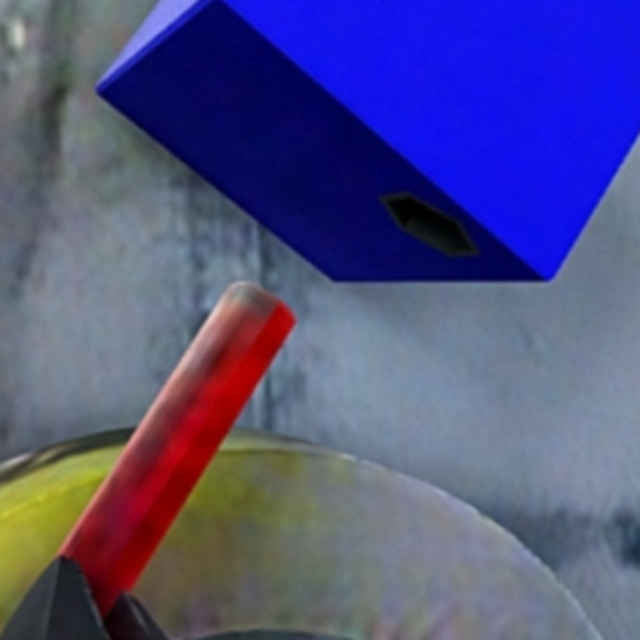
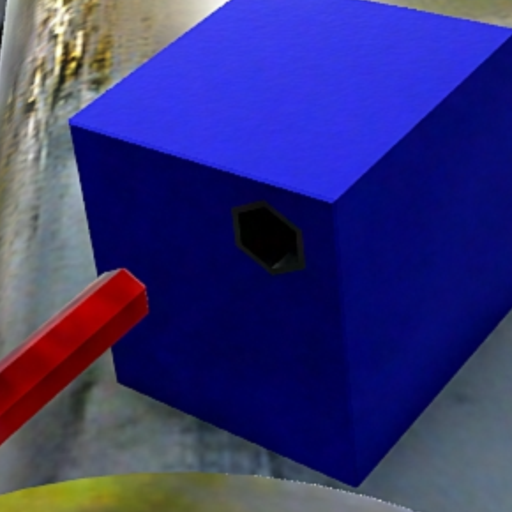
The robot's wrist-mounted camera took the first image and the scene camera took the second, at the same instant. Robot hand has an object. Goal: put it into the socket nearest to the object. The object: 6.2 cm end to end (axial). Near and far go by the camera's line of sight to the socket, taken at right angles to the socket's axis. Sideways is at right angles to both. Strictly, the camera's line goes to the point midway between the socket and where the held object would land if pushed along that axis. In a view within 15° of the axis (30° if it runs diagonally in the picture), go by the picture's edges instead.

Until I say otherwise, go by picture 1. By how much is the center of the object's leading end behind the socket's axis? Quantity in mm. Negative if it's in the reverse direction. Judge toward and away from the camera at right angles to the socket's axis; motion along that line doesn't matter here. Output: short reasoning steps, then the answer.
Picture 1: leading end at (265, 298), socket at (428, 225)
Picture 2: leading end at (129, 289), socket at (268, 238)
Let g be the gap along the axis, d the offset away from picture 1's camera, and s the offset to the right in picture 1
s ≈ -8.9 mm
In picture 1 it looks 13.0 mm out along the axis: 0.94 g + 0.35 d + 0.02 s = 13.0
In picture 2 it looks -6.4 mm across the axis (down is positive): 0.88 d + 0.47 s = -6.4
Solving: g = 15.0 mm, d = -2.5 mm
Answer: -2.5
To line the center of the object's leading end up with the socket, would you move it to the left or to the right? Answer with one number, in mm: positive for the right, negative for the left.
+8.9
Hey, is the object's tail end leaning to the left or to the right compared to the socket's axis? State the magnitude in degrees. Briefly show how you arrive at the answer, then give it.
Leading end at (265, 298)
20 mm back along its center line: (144, 491)
If it were straight, that would be at (139, 488)
The difference has a component of 5.5 px to the right
At about 11.67 px/mm, that's 5.5 / 11.67 = 0.5 mm
Its tail end leans asin(0.5 / 20) = 1° that way, so its leading end points to the left
Answer: right, 1 degree
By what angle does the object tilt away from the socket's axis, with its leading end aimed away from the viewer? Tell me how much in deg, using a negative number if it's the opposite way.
+1
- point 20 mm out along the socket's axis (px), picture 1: (316, 402)
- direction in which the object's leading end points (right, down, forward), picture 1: [0.53, -0.82, 0.21]
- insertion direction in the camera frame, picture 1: [0.55, -0.81, 0.20]
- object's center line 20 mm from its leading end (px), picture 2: (17, 387)
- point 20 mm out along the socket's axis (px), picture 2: (165, 333)
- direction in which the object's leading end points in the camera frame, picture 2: [0.66, -0.48, 0.58]
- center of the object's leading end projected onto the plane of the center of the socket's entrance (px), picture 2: (205, 223)
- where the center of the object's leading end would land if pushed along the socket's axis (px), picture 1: (353, 166)
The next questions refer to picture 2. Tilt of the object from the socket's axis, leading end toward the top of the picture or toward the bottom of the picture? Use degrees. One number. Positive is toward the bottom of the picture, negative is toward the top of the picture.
0
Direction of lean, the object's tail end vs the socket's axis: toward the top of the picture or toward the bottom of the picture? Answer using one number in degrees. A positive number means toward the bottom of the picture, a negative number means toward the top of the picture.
0
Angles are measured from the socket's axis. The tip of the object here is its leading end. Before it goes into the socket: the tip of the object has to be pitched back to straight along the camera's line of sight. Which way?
Toward the lens
